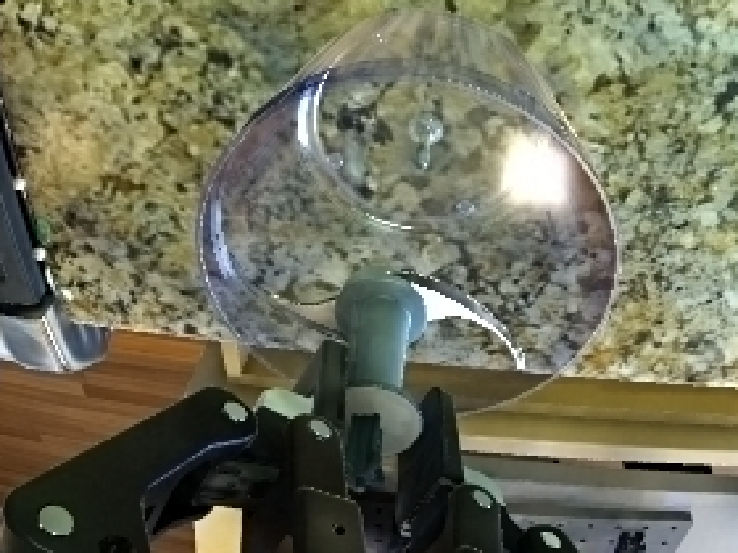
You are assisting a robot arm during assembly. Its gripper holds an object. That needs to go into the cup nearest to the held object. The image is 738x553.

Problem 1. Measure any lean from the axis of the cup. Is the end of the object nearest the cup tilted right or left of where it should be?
left
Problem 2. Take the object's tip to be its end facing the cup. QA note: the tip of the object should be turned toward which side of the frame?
Right
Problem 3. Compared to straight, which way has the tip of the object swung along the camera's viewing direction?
Away from the camera
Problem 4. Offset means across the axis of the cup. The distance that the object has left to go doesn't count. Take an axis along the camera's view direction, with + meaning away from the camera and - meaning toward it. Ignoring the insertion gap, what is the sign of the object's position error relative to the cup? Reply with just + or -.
+
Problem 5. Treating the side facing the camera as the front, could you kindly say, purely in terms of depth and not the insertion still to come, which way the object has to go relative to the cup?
Toward the front
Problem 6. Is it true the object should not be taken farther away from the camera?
Yes
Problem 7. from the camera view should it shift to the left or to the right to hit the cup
to the right
